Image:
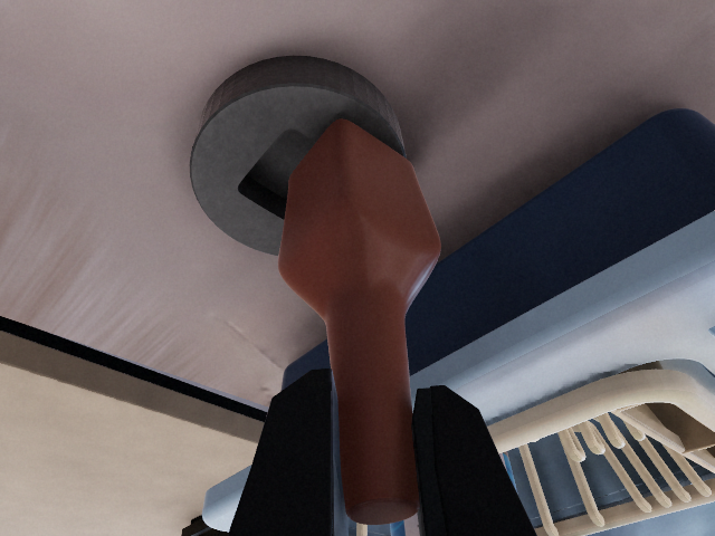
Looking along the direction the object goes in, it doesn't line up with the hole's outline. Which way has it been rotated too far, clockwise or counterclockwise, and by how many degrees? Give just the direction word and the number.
counterclockwise 4
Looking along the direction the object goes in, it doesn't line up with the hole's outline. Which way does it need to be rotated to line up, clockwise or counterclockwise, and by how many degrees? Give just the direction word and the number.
clockwise 4
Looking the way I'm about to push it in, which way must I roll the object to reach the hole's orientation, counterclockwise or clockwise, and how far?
Clockwise, 4°.
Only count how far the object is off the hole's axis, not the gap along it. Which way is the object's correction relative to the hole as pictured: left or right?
Left
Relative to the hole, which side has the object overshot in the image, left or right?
Right
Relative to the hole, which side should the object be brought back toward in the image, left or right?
Left
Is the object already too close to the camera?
Yes
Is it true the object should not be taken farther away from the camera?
No
